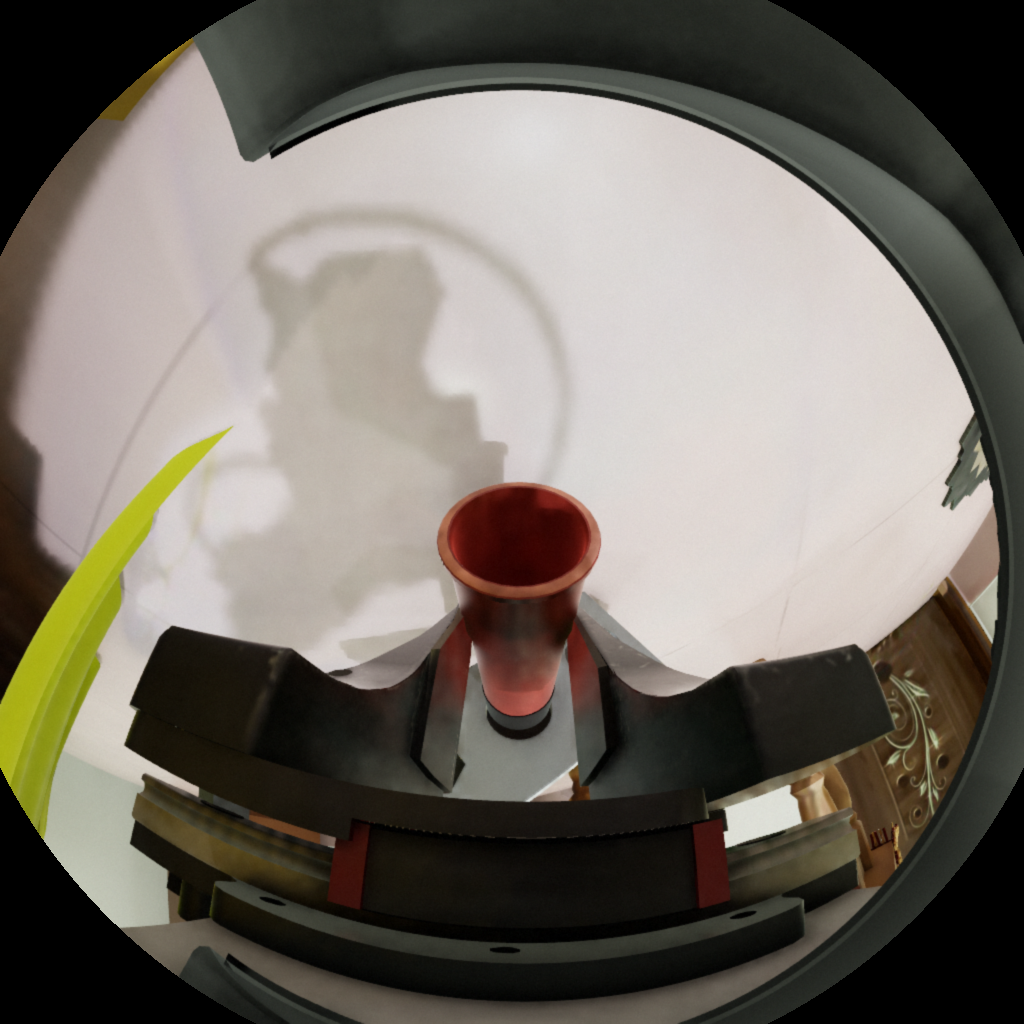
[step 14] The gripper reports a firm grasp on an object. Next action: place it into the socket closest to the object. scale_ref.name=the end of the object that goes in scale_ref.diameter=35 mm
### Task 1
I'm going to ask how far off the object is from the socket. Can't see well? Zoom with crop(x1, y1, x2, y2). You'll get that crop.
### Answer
crop(390, 560, 660, 830)
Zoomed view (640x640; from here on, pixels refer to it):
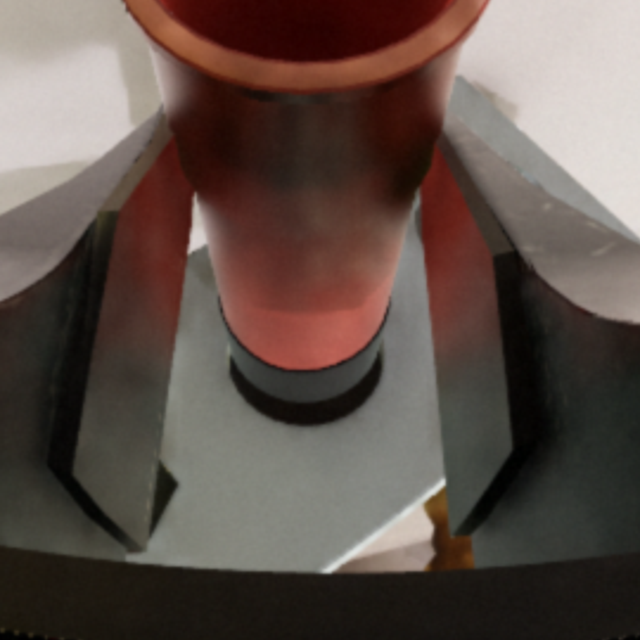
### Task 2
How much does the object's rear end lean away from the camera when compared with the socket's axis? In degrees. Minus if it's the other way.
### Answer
1
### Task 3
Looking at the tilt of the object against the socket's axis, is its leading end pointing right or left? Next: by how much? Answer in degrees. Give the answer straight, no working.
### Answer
Right, 1°
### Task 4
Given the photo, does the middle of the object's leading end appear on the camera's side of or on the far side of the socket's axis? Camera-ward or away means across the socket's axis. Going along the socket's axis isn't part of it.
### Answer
Far side
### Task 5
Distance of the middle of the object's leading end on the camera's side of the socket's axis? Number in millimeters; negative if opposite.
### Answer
-2
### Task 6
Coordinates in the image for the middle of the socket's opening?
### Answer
x=305, y=352
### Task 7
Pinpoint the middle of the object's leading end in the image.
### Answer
x=304, y=332
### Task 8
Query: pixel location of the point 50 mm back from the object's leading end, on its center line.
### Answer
x=305, y=235
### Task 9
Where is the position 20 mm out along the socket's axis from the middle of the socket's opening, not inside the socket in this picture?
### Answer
x=307, y=323
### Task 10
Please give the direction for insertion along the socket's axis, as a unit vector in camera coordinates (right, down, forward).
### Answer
[0.00, 0.74, 0.68]
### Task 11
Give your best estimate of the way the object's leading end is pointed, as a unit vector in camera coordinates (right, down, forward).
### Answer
[0.01, 0.75, 0.66]
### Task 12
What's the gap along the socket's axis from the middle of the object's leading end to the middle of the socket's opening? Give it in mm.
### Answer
10 mm
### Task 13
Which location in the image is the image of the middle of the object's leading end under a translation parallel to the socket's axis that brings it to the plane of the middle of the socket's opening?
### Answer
x=303, y=345
